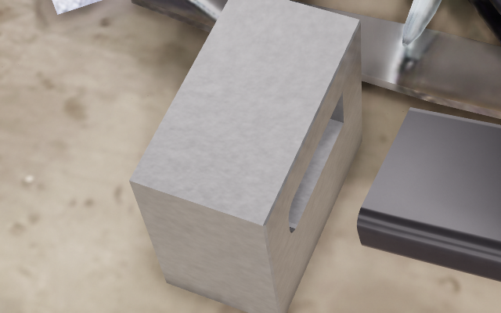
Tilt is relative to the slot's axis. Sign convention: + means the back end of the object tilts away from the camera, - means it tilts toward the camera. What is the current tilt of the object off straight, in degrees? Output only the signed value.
-10

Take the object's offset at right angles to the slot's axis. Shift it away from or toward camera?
Away

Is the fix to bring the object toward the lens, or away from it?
Away from the lens, 4.5 mm.

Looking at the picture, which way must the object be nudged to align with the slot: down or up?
Down

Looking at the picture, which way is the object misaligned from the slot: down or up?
Up

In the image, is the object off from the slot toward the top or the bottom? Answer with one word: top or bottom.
top

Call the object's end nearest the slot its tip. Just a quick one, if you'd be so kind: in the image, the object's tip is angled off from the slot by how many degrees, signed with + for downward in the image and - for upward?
+4°

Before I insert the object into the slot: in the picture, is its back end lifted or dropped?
Lifted

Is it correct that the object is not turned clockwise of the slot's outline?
No

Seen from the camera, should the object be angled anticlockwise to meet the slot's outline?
Yes
